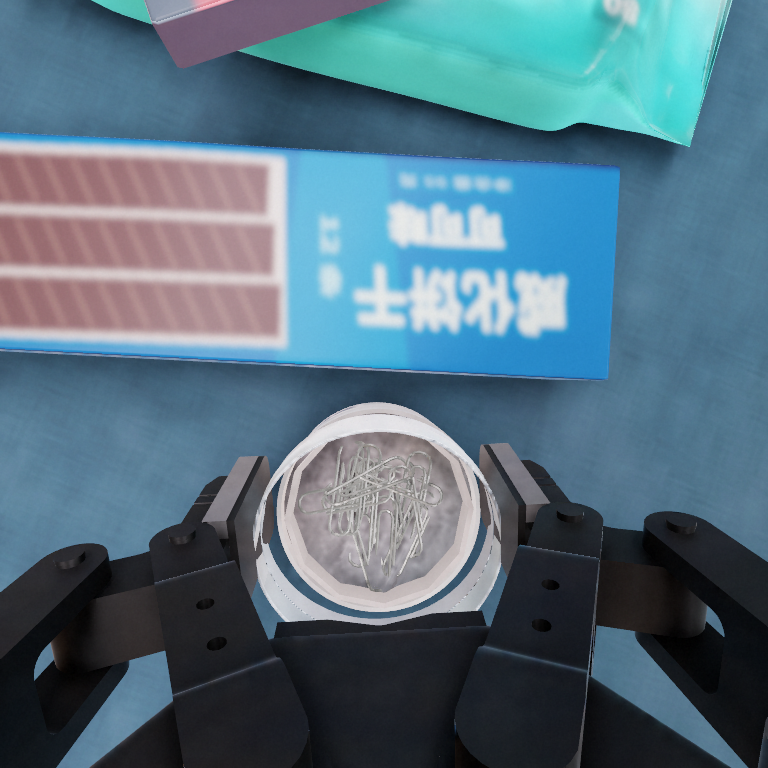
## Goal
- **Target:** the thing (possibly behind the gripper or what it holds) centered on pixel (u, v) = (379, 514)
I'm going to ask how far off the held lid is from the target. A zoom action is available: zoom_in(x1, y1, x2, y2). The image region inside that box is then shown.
zoom_in(230, 340, 550, 660)
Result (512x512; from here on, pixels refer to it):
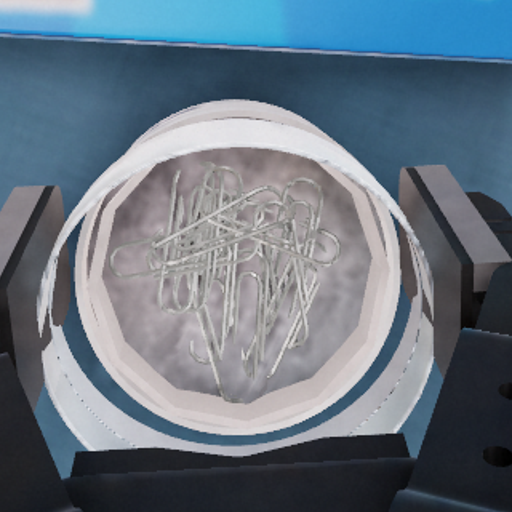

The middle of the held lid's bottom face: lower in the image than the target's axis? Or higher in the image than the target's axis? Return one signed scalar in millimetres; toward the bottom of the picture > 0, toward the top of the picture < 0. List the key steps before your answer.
Leading end at (235, 290), target at (239, 278)
Gap along the axis ≈ 7.7 mm
Pushed straight on, it lands at (234, 278)
Its miss has a component of 0.2 px toward the top of the picture
Scale that way ≈ 5.95 px/mm
Offset = 0.2 / 5.95 = 0.0 mm
So: 0.0

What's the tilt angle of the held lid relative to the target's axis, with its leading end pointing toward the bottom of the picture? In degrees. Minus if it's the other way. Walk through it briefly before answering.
Leading end at (235, 290)
10 mm back along its center line: (237, 322)
If it were straight, that would be at (237, 307)
The difference has a component of 15.4 px toward the bottom of the picture
At about 6.71 px/mm, that's 15.4 / 6.71 = 2.3 mm
Its back end leans asin(2.3 / 10) = 13° that way, so its leading end points toward the top of the picture
So: -13

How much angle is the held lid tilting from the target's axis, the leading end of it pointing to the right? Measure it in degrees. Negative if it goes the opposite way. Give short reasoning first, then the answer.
Leading end at (235, 290)
10 mm back along its center line: (237, 322)
If it were straight, that would be at (237, 307)
The difference has a component of 0.1 px to the right
At about 6.74 px/mm, that's 0.1 / 6.74 = 0.0 mm
Its back end leans asin(0.0 / 10) = 0° that way
So: 0
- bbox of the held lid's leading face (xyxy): [56, 119, 413, 445]
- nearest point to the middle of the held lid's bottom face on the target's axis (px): (241, 290)
